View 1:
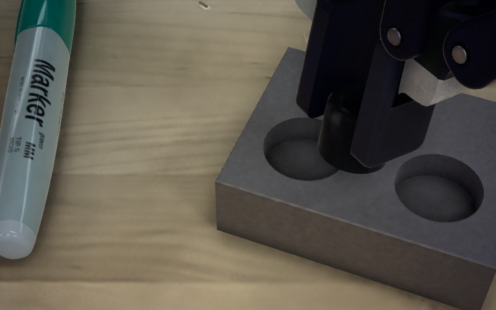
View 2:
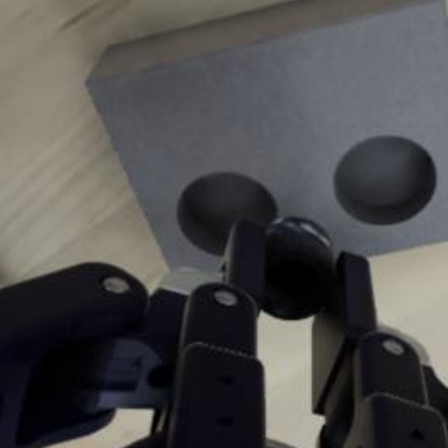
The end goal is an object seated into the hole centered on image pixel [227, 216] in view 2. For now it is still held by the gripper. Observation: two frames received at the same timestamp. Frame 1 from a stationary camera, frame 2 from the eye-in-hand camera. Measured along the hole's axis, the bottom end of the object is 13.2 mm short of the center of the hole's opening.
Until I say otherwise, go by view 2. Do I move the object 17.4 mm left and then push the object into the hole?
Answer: Not yet. Tilt the object's tail end 9 deg to the far side, pivoting on its leading end. Then make that move, and guide it straight in.
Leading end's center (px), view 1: (353, 149)
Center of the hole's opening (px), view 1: (305, 148)
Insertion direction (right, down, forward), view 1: [0.00, 0.66, 0.75]
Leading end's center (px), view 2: (292, 254)
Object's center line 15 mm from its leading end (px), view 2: (291, 282)
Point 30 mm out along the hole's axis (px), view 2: (215, 286)
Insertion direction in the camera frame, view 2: [-0.02, -0.59, 0.81]
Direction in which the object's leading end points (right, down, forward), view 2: [-0.03, -0.45, 0.89]
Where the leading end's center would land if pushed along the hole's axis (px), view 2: (294, 225)
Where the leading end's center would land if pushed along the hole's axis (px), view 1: (348, 179)
